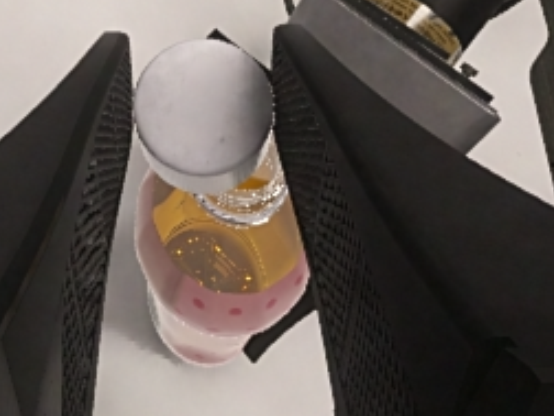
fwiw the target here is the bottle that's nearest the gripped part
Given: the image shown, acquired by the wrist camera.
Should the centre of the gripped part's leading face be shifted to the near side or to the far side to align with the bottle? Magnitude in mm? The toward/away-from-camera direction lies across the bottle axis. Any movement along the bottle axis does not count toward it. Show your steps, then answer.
Lower end at (204, 122), bottle at (241, 146)
Gap along the axis ≈ 20.6 mm
Pushed straight on, it lands at (200, 157)
Its miss has a component of 20.7 px to the near side
Scale that way ≈ 3.85 px/mm
Offset = 20.7 / 3.85 = 5.4 mm
Answer: 5.4 mm to the far side

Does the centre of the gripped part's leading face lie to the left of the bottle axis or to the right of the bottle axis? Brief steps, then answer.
Lower end at (204, 122), bottle at (241, 146)
Gap along the axis ≈ 20.6 mm
Pushed straight on, it lands at (200, 157)
Its miss has a component of 38.7 px left
Scale that way ≈ 3.87 px/mm
Offset = 38.7 / 3.87 = 10.0 mm
Answer: Left

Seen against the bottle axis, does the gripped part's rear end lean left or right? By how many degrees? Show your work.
Lower end at (204, 122)
10 mm back along its center line: (202, 103)
If it were straight, that would be at (206, 102)
The difference has a component of 3.1 px left
At about 4.69 px/mm, that's 3.1 / 4.69 = 0.7 mm
Its rear end leans asin(0.7 / 10) = 4° that way, so its lower end points right
Answer: 4° left
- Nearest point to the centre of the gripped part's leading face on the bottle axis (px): (250, 111)
